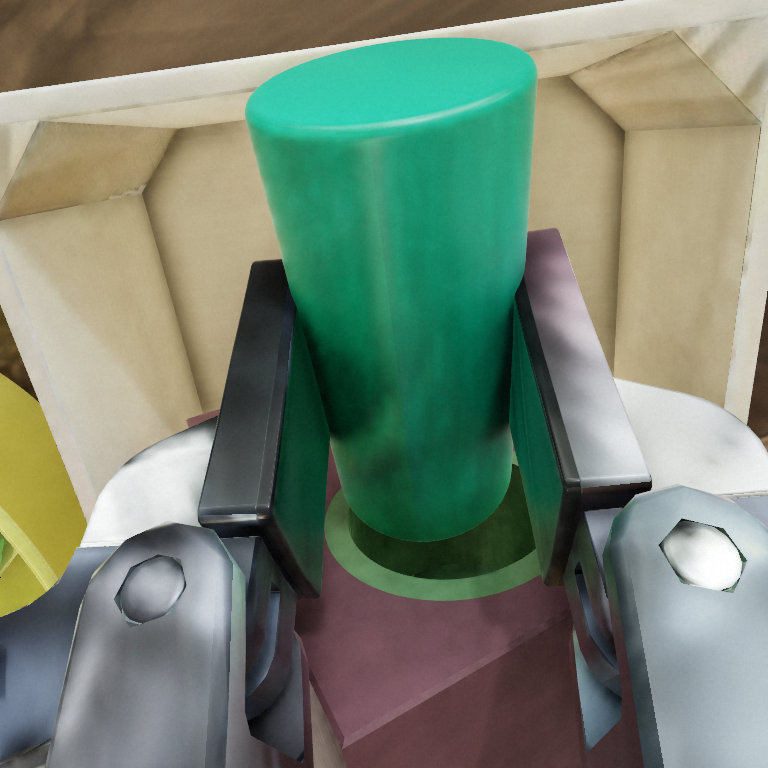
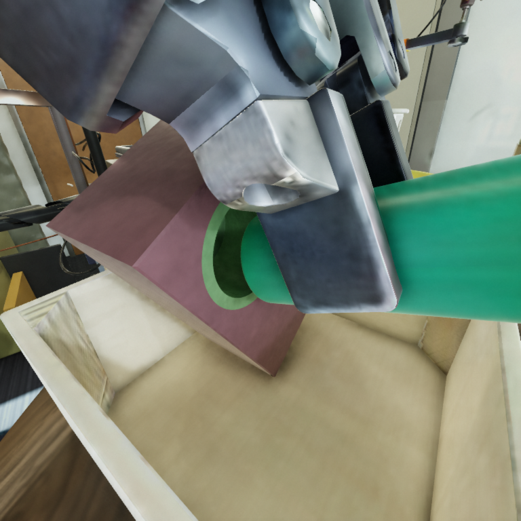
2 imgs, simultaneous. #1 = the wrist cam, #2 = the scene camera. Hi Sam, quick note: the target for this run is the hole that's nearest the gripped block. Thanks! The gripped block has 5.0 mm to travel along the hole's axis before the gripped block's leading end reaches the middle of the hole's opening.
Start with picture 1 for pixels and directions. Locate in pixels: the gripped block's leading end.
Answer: (424, 469)

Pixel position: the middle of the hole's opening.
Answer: (448, 506)

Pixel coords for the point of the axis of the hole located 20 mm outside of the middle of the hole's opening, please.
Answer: (438, 397)

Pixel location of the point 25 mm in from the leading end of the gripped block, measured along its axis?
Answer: (410, 357)

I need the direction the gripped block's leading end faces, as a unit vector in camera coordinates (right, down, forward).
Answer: [0.13, 0.73, 0.67]

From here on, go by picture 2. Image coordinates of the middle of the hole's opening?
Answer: (251, 246)

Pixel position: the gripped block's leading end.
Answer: (270, 257)

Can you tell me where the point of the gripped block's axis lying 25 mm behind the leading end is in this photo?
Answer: (345, 250)

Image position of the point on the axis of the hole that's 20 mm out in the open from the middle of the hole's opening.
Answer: (309, 262)

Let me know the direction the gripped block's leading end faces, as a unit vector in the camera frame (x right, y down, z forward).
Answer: [-0.75, 0.06, 0.66]

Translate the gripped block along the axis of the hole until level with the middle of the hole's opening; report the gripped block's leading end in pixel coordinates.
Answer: (258, 254)

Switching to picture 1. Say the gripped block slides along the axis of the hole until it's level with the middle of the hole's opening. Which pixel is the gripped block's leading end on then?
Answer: (427, 493)

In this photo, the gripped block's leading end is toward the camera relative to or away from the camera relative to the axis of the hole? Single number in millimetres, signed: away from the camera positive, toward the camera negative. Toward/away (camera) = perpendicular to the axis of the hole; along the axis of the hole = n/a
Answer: 4

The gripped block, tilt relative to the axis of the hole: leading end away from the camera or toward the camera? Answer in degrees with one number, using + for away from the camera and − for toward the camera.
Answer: 19

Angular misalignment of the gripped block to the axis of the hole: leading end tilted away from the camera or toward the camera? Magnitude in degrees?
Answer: 19° away

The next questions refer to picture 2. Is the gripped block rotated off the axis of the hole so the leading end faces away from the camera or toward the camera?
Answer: away

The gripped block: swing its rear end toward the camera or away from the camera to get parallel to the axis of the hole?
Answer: away
